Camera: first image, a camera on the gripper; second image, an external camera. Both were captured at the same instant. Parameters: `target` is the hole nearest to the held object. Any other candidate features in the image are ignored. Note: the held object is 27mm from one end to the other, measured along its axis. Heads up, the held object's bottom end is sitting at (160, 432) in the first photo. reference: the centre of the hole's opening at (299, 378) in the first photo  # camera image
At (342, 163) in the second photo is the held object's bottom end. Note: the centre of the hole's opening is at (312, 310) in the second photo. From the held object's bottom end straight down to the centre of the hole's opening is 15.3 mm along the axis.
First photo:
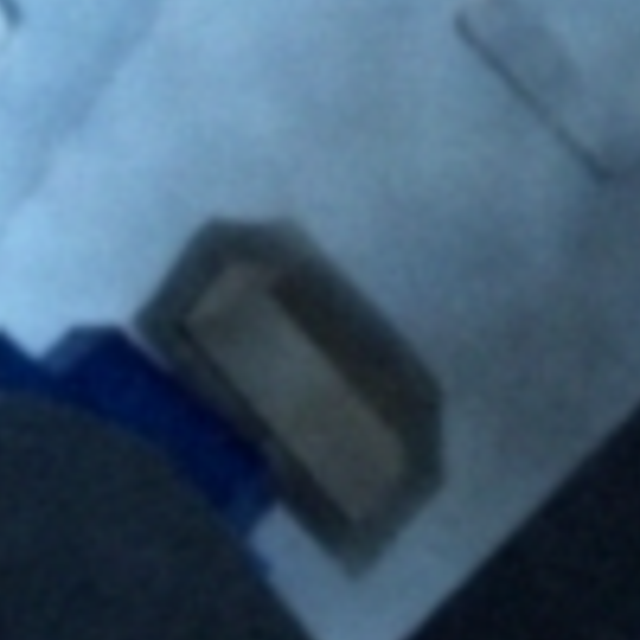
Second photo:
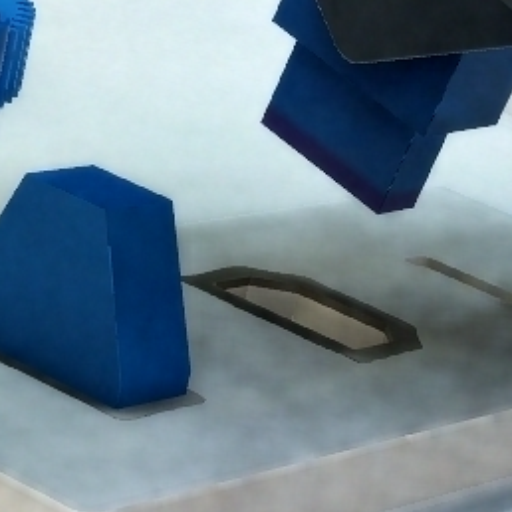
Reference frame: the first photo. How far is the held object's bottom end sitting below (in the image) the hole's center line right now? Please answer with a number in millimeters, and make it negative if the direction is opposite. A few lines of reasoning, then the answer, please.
Leading end at (160, 432), hole at (299, 378)
Gap along the axis ≈ 15.3 mm
Pushed straight in, it lands at (296, 376)
Its miss has a component of 2.9 px toward the top of the picture
Scale that way ≈ 15.23 px/mm
Offset = 2.9 / 15.23 = 0.2 mm
Final answer: -0.2

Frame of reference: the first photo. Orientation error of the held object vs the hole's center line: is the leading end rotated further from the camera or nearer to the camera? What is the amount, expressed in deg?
4 degrees further

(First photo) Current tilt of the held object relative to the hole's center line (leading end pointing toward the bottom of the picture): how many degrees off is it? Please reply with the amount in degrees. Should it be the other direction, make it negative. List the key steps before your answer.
Leading end at (160, 432)
10 mm back along its center line: (86, 505)
If it were straight, that would be at (60, 472)
The difference has a component of 40.0 px toward the bottom of the picture
At about 17.12 px/mm, that's 40.0 / 17.12 = 2.3 mm
Its rear end leans asin(2.3 / 10) = 13° that way, so its leading end points toward the top of the picture
Final answer: -13

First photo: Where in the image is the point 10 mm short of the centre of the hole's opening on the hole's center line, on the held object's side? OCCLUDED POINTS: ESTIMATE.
(213, 413)

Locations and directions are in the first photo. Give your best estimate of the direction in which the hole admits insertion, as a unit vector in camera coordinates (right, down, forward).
[0.66, -0.23, 0.72]

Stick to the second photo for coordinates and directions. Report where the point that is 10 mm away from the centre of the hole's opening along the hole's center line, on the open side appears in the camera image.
(334, 215)

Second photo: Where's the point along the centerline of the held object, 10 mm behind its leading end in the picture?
(382, 77)

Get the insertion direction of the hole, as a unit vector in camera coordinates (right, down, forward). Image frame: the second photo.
[-0.22, 0.94, 0.25]

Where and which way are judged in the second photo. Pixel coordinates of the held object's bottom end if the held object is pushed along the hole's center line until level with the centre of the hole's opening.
(309, 309)
